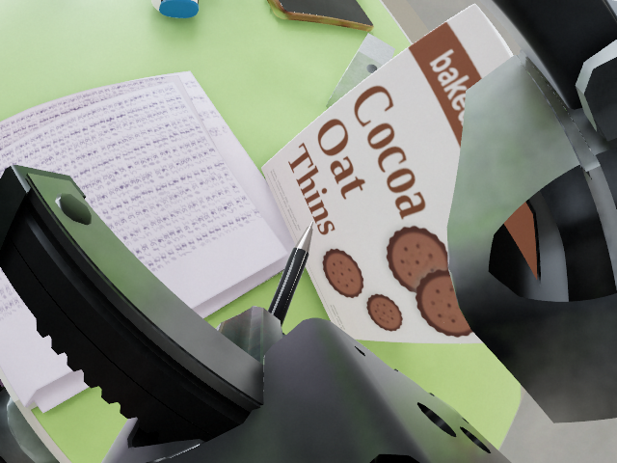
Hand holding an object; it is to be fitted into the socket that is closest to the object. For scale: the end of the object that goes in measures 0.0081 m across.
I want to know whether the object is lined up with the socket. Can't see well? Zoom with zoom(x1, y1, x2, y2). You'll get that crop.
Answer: zoom(160, 0, 500, 340)
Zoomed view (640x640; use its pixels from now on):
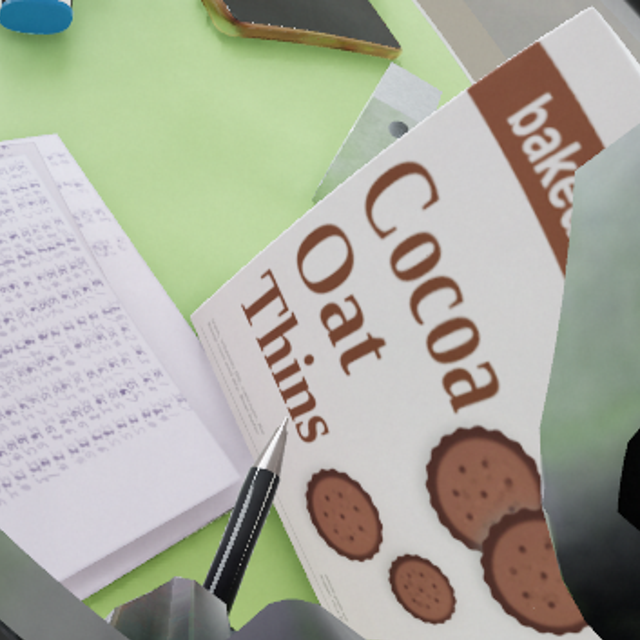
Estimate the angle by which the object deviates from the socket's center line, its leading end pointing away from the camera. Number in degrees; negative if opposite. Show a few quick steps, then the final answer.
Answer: If it were straight, the object would be seen about 65° from end-on
It's seen about 65° from end-on
Its tail end leans 65 - 65 = 0°
Answer: 0
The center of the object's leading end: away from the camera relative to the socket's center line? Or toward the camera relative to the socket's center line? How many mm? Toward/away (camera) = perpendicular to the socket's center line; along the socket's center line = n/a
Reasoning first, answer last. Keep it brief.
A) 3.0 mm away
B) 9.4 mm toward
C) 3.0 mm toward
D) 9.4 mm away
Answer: Leading end at (287, 416), socket at (398, 129)
Gap along the axis ≈ 150.9 mm
Pushed straight in, it lands at (410, 115)
Its miss has a component of 17.9 px toward the camera
Scale that way ≈ 1.9 px/mm
Offset = 17.9 / 1.9 = 9.4 mm
Answer: B
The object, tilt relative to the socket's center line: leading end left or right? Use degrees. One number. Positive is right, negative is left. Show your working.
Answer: Leading end at (287, 416)
30 mm back along its center line: (243, 528)
If it were straight, that would be at (241, 528)
The difference has a component of 1.9 px right
At about 4.41 px/mm, that's 1.9 / 4.41 = 0.4 mm
Its tail end leans asin(0.4 / 30) = 1° that way, so its leading end points left
Answer: -1
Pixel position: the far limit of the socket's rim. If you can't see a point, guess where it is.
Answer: (395, 137)
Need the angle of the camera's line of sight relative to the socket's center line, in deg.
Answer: 32 degrees
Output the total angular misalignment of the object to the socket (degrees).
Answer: 1 degree
